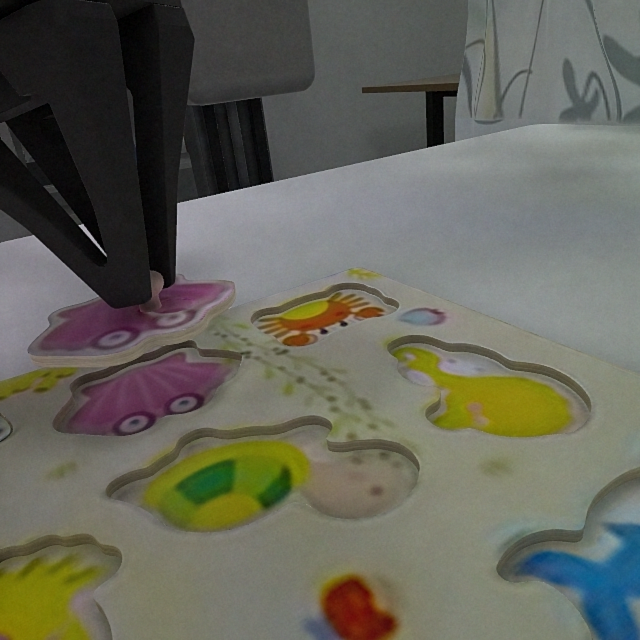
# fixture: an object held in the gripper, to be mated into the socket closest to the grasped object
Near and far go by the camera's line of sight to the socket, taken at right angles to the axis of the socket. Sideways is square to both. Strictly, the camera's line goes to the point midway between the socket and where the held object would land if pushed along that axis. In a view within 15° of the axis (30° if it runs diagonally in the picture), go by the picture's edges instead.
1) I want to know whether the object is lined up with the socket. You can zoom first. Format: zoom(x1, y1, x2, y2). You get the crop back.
zoom(0, 200, 380, 580)
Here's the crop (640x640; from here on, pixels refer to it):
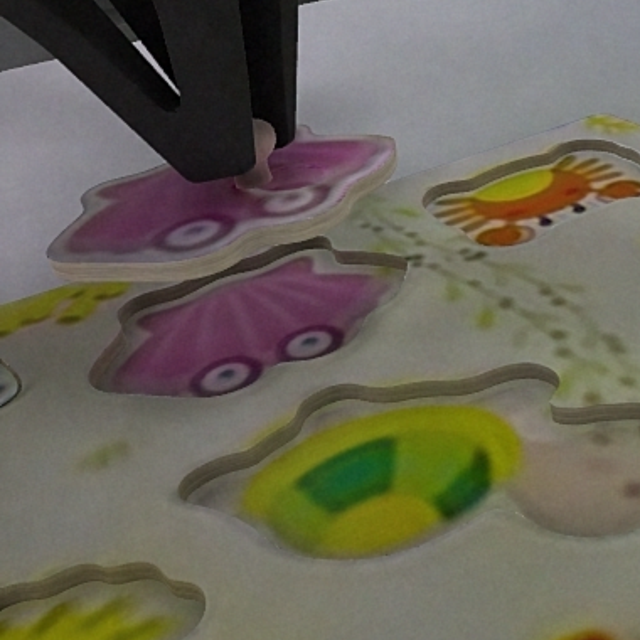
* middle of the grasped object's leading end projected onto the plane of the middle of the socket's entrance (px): [271, 320]
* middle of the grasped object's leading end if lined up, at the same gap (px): [222, 195]
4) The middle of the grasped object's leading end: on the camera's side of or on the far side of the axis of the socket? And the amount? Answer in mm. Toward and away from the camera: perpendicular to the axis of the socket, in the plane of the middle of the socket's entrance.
camera's side, 5.9 mm
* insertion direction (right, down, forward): [0.11, 0.90, 0.43]
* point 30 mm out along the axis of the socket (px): [218, 182]
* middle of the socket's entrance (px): [256, 311]
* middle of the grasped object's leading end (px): [236, 203]
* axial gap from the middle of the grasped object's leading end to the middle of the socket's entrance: 27.1 mm
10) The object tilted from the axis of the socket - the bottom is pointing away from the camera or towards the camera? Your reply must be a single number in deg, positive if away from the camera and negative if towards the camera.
0
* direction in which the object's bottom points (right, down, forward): [0.12, 0.89, 0.43]
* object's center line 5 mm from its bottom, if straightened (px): [229, 179]
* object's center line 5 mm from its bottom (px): [229, 179]
